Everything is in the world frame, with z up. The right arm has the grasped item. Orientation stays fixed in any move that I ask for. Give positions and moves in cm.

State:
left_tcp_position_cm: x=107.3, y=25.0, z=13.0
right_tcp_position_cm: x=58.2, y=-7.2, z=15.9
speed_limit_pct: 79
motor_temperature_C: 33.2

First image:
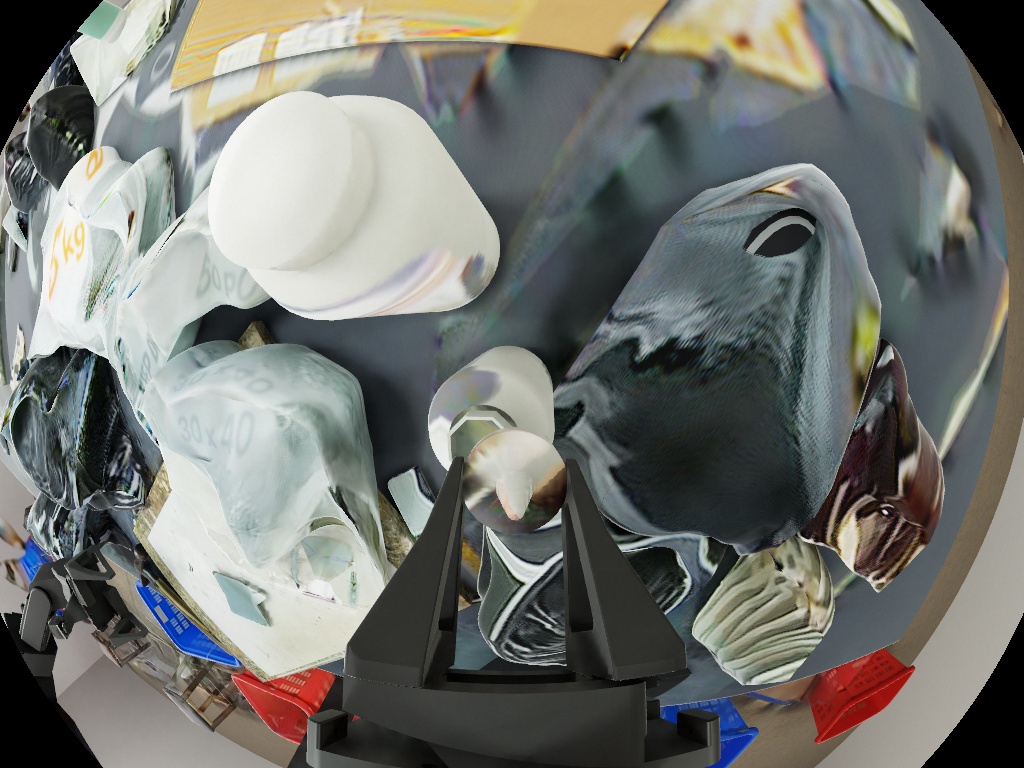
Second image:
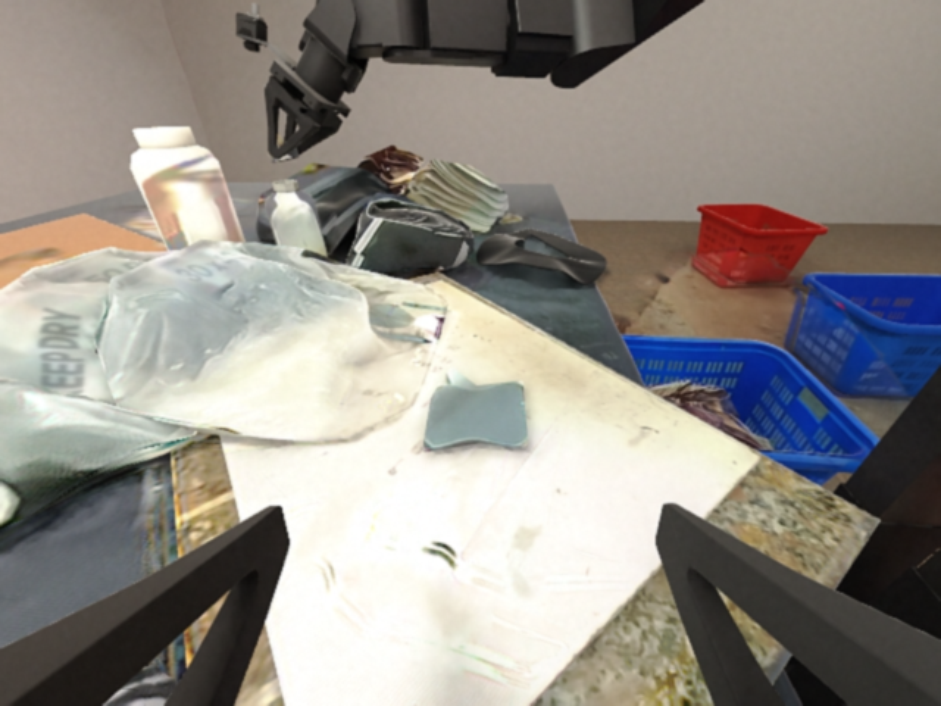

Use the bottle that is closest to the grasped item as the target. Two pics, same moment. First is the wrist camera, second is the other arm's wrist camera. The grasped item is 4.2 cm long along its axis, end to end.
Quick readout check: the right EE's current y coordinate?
-7.2 cm
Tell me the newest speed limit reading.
79%
